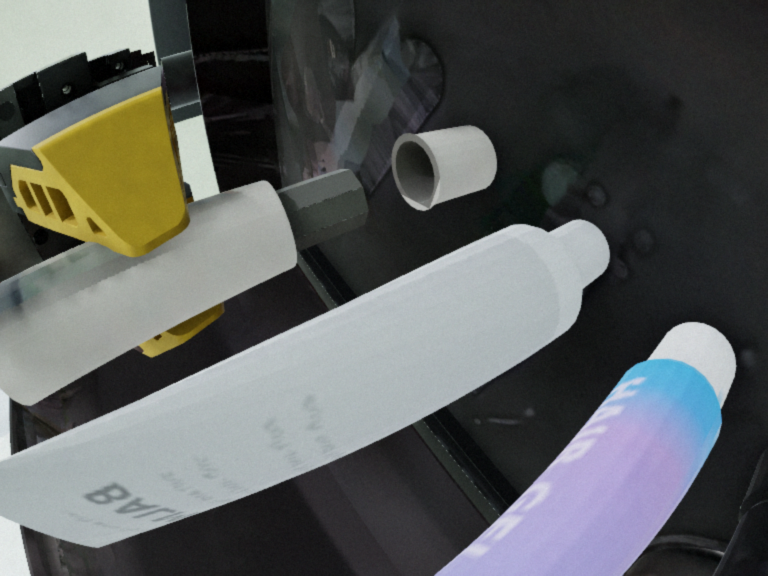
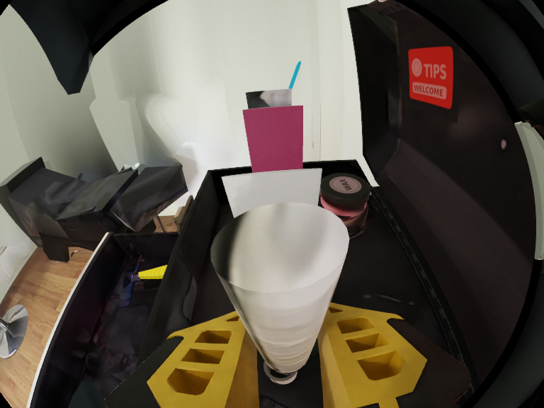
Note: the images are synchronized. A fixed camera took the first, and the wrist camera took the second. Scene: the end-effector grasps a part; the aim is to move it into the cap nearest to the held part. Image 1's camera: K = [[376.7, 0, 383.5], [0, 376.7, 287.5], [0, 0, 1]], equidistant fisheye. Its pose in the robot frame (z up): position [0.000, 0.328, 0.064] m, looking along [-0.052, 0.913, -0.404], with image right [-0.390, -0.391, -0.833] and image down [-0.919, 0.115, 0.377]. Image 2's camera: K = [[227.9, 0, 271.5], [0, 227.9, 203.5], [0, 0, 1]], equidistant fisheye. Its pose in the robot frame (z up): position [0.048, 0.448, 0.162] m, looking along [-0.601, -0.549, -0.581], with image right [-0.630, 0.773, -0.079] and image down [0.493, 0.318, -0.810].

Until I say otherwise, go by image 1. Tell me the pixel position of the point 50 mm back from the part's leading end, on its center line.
(179,263)

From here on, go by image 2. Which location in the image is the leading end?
(286,362)

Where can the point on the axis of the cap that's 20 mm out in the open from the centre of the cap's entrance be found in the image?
(279,358)

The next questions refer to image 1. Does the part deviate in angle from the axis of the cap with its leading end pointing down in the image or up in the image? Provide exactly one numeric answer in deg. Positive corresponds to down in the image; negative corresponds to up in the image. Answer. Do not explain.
-1

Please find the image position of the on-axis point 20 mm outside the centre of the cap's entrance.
(354,189)

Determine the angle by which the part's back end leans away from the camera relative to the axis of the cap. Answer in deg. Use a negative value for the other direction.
1

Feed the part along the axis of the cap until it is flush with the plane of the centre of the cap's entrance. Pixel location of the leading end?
(407,179)

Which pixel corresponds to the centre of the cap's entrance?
(414,172)

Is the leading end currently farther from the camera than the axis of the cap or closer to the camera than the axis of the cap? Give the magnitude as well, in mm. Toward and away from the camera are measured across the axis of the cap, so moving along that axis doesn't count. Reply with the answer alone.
Farther, 4.5 mm

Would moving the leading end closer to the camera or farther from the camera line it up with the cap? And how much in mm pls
Closer, 4.5 mm

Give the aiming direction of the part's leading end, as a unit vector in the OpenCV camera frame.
[0.83, -0.39, 0.39]

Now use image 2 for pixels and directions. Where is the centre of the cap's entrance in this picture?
(280,365)

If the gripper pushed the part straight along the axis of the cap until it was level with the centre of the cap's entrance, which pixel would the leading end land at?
(287,368)

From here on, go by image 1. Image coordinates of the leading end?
(352,196)

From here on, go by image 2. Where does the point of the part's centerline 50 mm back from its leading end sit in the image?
(285,333)

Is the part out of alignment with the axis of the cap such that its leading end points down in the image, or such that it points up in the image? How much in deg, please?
0 degrees

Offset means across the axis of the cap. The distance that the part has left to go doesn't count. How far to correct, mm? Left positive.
4.1 mm

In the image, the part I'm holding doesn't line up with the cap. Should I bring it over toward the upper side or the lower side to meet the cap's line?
upper

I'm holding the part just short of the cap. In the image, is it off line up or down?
down
